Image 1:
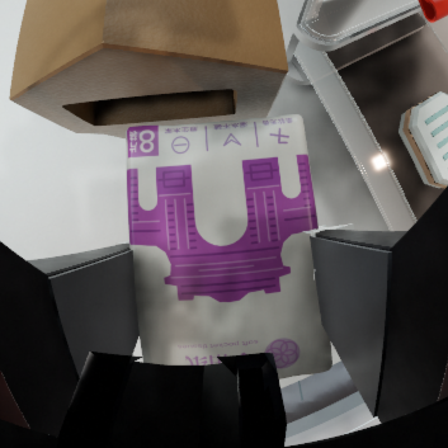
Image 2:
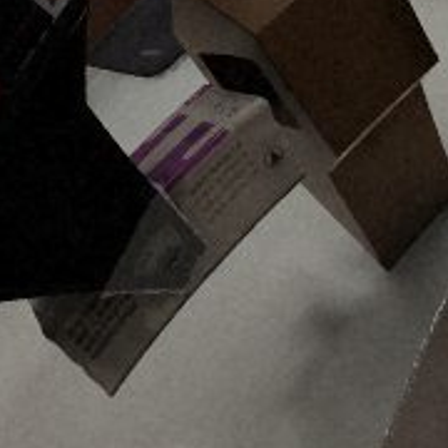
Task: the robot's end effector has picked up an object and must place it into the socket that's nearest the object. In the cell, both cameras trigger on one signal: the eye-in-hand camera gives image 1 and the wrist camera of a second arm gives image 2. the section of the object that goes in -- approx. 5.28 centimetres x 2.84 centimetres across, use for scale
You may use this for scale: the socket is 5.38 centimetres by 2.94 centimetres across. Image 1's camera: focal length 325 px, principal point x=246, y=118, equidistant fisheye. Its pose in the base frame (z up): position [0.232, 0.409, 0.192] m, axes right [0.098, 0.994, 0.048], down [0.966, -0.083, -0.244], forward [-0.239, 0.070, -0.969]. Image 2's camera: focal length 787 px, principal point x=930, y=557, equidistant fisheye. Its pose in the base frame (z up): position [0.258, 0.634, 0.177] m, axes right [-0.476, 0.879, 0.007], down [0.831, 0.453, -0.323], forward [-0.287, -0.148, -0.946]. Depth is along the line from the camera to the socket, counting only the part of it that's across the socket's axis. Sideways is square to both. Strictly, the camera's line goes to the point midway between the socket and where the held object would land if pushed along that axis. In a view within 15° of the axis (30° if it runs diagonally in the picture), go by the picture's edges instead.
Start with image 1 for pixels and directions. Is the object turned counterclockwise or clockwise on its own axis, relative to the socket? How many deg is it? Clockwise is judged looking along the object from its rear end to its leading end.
0°
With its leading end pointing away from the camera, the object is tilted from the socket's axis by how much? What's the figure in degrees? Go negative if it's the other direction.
+6
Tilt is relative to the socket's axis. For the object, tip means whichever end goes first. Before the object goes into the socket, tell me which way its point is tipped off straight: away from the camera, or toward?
Away
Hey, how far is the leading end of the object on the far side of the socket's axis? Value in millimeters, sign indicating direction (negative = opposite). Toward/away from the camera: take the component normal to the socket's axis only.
+1
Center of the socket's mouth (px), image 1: x=153, y=110
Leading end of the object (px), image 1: x=215, y=132
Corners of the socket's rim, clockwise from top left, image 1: x=57, y=104, x=237, y=87, x=235, y=114, x=94, y=126
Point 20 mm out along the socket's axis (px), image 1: x=155, y=172
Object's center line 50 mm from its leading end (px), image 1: x=230, y=291
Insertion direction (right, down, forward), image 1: [-0.10, -0.97, 0.24]
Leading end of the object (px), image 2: x=254, y=123
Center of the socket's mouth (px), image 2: x=246, y=88
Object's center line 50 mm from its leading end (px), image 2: x=122, y=258
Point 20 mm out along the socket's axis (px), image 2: x=197, y=140
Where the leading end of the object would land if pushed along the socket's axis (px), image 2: x=274, y=102
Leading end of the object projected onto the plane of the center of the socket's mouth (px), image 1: x=213, y=107
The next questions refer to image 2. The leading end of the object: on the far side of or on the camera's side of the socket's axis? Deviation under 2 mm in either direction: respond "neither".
Camera's side
